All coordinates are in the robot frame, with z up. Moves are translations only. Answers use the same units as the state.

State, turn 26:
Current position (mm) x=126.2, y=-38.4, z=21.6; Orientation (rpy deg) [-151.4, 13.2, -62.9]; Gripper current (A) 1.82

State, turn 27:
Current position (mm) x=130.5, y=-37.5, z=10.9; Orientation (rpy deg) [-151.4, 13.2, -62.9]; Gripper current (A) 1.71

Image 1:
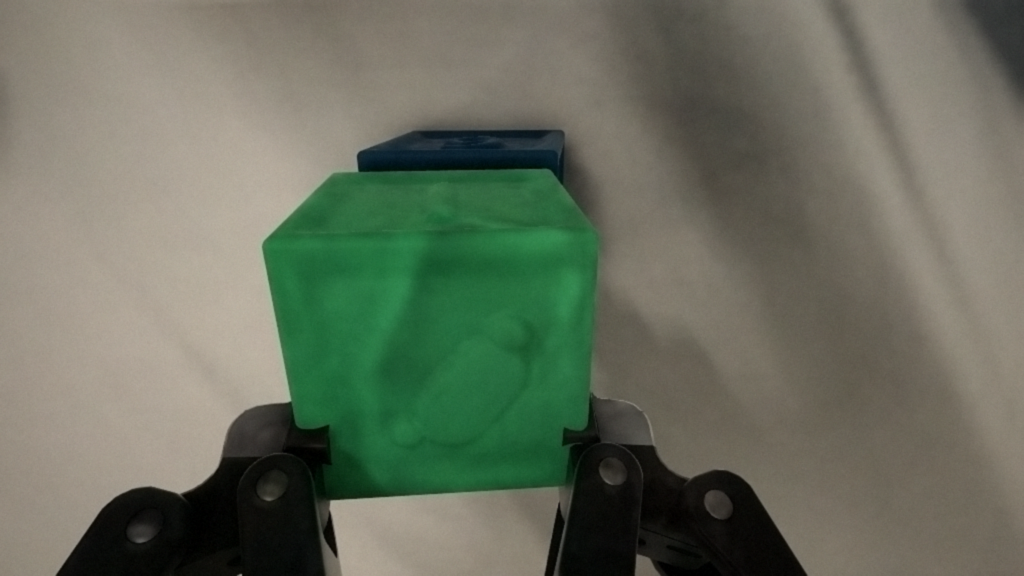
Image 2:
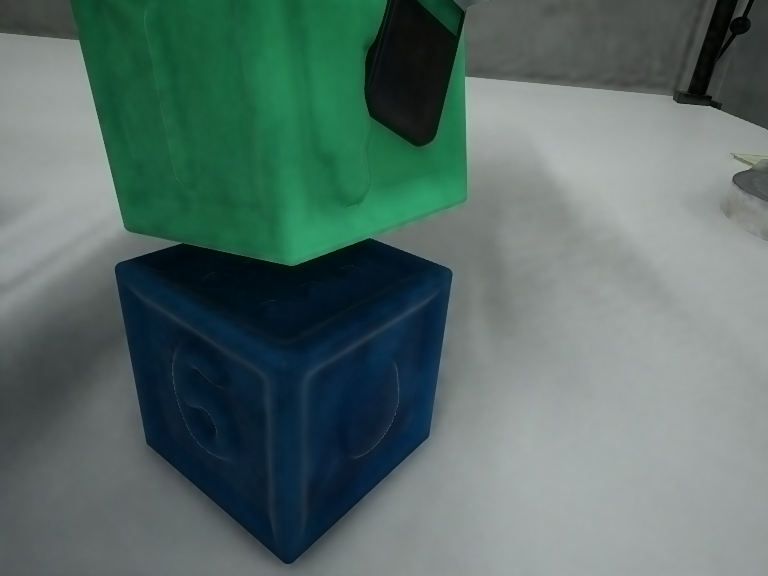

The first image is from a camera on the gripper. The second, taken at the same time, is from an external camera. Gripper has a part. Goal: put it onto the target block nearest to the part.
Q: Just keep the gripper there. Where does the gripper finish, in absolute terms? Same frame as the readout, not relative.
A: x=130.5, y=-37.5, z=10.9

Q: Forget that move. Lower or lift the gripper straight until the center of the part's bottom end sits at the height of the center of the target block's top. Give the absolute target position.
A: x=130.5, y=-37.5, z=-0.1

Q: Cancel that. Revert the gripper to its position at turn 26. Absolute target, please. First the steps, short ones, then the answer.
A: Now at x=130.5, y=-37.5, z=10.9
Move by x=-4.3, y=-0.9, z=10.7
x: 130.5 - 4.3 = 126.2
y: -37.5 - 0.9 = -38.4
z: 10.9 + 10.7 = 21.6
So: x=126.2, y=-38.4, z=21.6
